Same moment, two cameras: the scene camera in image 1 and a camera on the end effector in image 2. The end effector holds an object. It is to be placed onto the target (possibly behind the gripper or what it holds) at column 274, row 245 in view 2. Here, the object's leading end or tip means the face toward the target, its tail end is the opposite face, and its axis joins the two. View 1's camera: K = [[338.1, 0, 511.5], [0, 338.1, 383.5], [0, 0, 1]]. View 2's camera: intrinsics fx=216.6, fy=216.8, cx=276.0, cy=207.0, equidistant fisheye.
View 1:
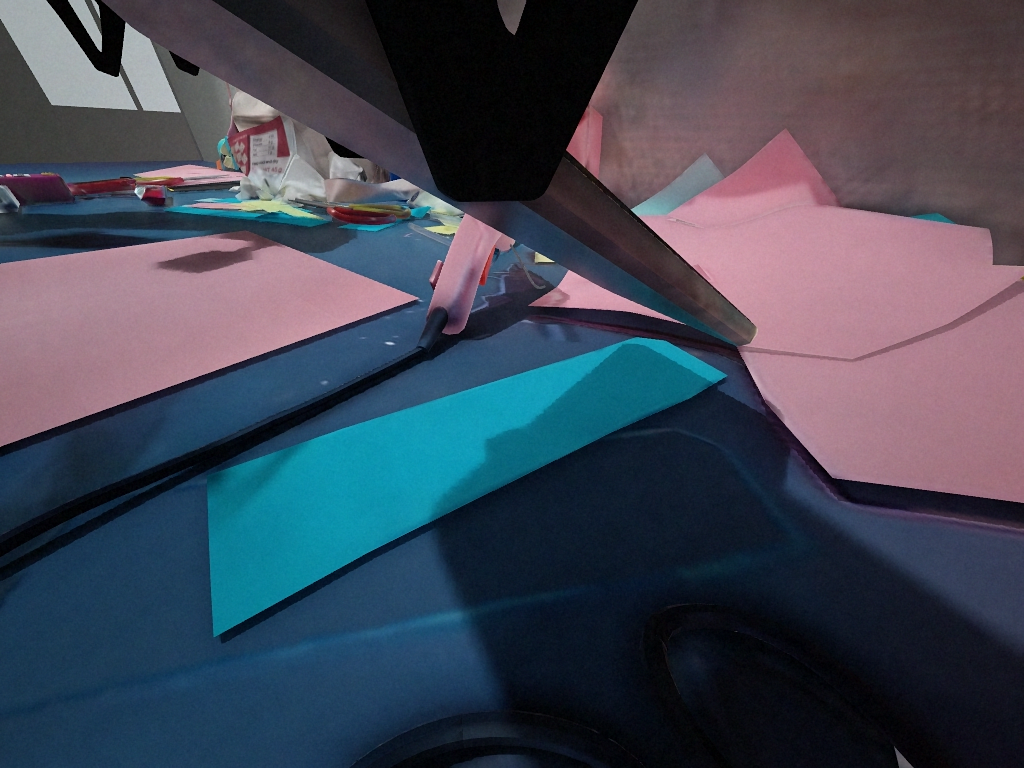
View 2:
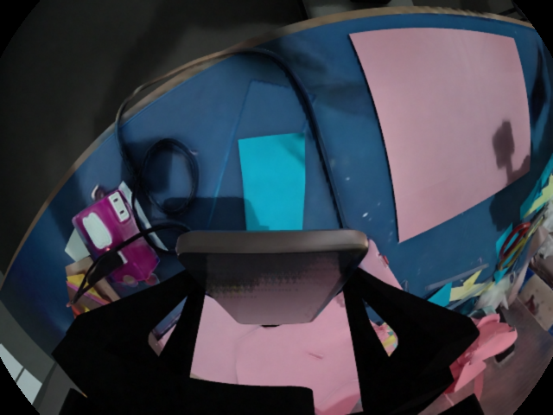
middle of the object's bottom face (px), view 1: (534, 240)
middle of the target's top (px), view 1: (524, 414)
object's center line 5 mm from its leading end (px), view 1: (541, 222)
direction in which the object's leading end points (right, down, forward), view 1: [-0.41, 0.86, 0.31]
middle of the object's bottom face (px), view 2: (274, 295)
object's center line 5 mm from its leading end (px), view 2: (274, 301)
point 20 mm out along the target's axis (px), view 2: (274, 258)
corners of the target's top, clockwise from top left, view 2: (238, 135), (306, 134), (297, 314), (253, 314)
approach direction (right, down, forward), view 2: [-0.01, -0.38, 0.92]
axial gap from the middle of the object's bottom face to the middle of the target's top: 66.0 mm
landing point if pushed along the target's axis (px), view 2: (274, 245)
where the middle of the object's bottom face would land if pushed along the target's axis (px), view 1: (523, 414)
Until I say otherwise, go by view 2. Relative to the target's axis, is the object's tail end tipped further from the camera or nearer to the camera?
further
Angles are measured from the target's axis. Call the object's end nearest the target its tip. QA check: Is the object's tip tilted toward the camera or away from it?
The tip is tilted 28° toward the camera.
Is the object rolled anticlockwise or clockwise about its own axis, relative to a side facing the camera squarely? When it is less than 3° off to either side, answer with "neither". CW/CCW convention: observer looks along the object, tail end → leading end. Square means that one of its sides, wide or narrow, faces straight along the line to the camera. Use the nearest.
neither
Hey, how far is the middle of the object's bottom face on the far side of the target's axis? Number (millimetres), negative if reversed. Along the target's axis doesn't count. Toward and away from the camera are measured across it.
-0.3
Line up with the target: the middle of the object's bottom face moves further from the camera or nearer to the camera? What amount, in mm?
further, 0.3 mm
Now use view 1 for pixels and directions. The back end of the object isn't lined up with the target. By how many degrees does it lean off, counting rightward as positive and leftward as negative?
+22°
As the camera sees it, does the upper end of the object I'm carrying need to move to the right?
No
